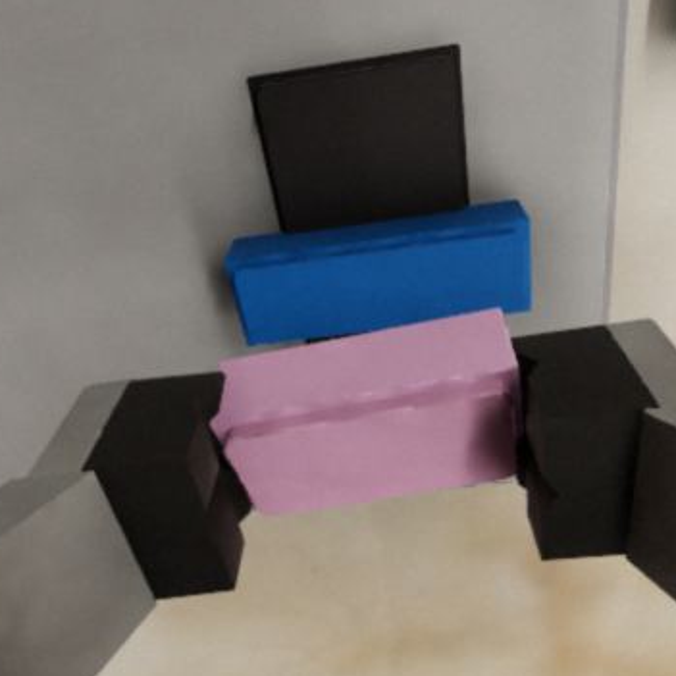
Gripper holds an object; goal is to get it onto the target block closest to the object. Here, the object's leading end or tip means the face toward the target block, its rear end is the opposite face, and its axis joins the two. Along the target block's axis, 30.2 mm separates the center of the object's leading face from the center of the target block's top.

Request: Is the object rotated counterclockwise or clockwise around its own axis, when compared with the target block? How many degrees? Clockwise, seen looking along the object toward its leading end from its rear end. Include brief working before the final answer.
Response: Across its leading end, its midline runs from (242, 410) to (506, 361)
Matched to the target block, that would run from (239, 402) to (506, 369)
So it's rolled about 4° counterclockwise
=> 4 degrees counterclockwise

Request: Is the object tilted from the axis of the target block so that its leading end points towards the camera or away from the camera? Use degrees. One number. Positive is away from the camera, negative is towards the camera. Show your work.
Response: Leading end at (371, 386)
10 mm back along its center line: (374, 450)
If it were straight, that would be at (371, 438)
The difference has a component of 12.5 px away from the camera
At about 7.41 px/mm, that's 12.5 / 7.41 = 1.7 mm
Its rear end leans asin(1.7 / 10) = 10° that way, so its leading end points towards the camera
=> -10

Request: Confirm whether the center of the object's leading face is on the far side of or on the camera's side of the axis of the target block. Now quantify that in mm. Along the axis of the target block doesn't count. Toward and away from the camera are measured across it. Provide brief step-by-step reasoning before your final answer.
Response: Leading end at (371, 386), target block at (381, 291)
Gap along the axis ≈ 30.2 mm
Pushed straight on, it lands at (370, 281)
Its miss has a component of 11.1 px towards the camera
Scale that way ≈ 5.8 px/mm
Offset = 11.1 / 5.8 = 1.9 mm
=> 1.9 mm to the camera's side

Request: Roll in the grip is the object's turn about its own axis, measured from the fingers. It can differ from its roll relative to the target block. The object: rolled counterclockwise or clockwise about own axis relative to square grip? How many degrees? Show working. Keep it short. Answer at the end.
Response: Across its leading end, its midline runs from (242, 410) to (506, 361)
Square in the fingers, that would run from (238, 401) to (506, 370)
So it's rolled about 5° counterclockwise
=> 5 degrees counterclockwise

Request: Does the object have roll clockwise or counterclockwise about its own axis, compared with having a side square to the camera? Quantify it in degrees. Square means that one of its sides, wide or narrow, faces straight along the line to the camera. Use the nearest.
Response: 10 degrees counterclockwise

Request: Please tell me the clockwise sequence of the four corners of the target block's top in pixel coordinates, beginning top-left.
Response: (228, 270), (526, 229), (527, 312), (250, 347)

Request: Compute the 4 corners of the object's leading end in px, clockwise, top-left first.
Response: (218, 361), (500, 307), (511, 408), (263, 452)

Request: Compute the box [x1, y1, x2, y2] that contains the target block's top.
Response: [228, 229, 527, 347]

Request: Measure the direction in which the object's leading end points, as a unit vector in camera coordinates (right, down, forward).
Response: [-0.04, -0.67, 0.74]

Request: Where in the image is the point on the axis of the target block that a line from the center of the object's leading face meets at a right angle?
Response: (385, 399)
